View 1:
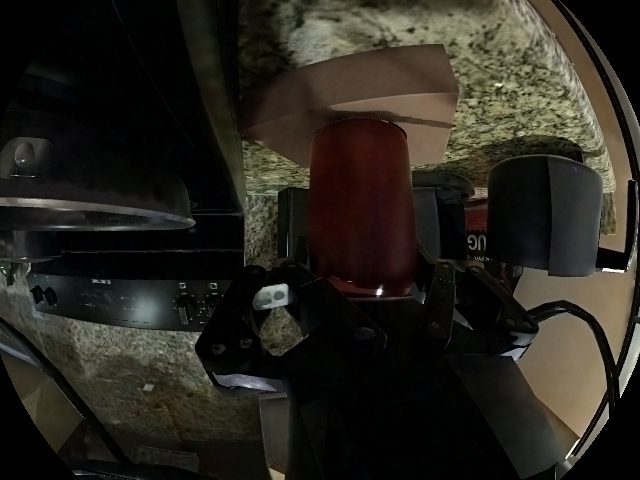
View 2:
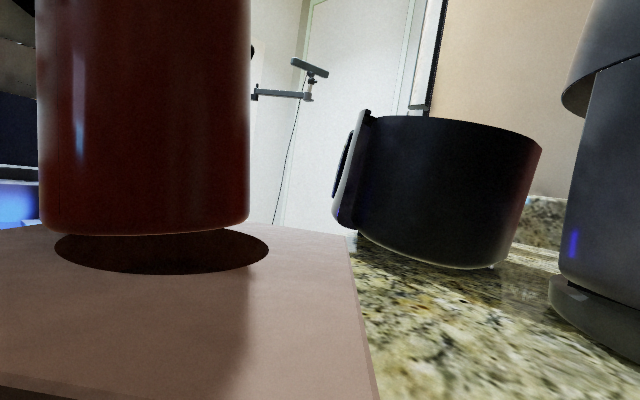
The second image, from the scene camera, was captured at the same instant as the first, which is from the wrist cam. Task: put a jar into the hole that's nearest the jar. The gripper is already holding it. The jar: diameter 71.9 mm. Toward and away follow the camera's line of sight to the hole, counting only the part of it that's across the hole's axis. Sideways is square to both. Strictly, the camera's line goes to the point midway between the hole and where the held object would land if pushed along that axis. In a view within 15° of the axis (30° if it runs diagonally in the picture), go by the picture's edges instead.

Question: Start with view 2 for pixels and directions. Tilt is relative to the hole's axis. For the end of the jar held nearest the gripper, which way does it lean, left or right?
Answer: left
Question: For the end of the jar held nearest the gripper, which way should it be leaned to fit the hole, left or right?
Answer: right
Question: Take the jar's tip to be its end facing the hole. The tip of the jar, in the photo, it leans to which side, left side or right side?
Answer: right
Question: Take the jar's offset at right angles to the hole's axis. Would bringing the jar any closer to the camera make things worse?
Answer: No
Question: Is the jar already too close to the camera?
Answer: No
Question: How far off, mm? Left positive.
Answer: 6.9 mm
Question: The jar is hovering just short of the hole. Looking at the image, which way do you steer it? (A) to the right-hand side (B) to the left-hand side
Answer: A
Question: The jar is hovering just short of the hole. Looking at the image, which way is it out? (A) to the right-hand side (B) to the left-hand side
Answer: B
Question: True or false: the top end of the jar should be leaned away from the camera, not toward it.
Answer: False
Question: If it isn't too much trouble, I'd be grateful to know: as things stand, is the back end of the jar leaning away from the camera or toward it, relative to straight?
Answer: Away
